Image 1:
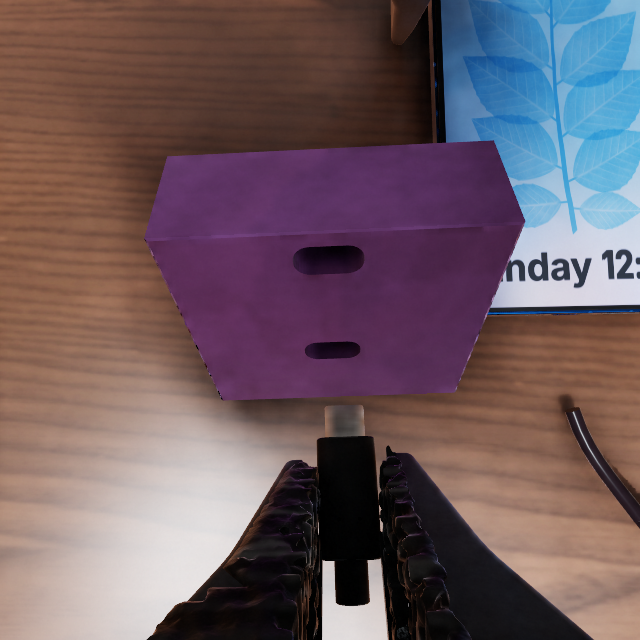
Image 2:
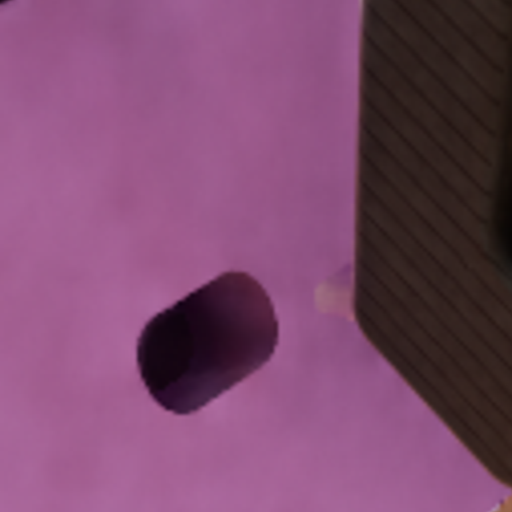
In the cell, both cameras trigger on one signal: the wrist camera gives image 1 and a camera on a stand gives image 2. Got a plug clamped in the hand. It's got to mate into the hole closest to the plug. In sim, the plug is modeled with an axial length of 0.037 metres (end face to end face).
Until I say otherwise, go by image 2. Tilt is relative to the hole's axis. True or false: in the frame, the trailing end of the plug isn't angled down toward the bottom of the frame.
False
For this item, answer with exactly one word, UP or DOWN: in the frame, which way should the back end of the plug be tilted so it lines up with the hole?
UP
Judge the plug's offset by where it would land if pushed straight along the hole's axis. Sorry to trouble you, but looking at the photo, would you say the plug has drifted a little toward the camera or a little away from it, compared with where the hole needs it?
away
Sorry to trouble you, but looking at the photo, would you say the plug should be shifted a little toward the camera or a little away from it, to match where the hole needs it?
toward
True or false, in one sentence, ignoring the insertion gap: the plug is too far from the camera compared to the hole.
True, it is too far from the camera.
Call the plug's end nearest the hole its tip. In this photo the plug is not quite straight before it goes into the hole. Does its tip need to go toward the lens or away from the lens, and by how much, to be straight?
Away from the lens, 5°
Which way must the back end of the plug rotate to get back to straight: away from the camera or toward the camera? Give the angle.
Toward the camera, 5°
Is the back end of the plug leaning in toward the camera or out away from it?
away
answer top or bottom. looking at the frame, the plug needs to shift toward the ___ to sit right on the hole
bottom
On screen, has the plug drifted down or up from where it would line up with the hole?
Up
